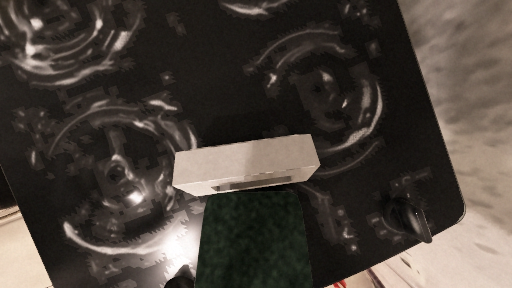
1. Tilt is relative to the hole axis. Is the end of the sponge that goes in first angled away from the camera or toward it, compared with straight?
away
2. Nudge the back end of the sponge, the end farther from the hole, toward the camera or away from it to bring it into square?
Away from it
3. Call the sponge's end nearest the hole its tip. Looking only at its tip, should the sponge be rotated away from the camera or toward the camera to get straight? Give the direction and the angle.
Toward the camera, 1.5°
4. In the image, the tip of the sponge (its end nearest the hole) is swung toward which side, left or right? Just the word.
right
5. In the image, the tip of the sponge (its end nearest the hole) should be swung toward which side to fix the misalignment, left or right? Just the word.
left
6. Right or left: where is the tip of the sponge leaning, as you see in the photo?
right
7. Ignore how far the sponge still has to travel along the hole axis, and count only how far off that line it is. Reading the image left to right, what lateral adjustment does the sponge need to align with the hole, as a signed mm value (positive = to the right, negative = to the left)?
+1.7 mm
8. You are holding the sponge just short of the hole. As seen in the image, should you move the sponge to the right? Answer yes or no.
Yes
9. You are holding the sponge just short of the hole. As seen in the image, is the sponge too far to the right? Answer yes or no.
No
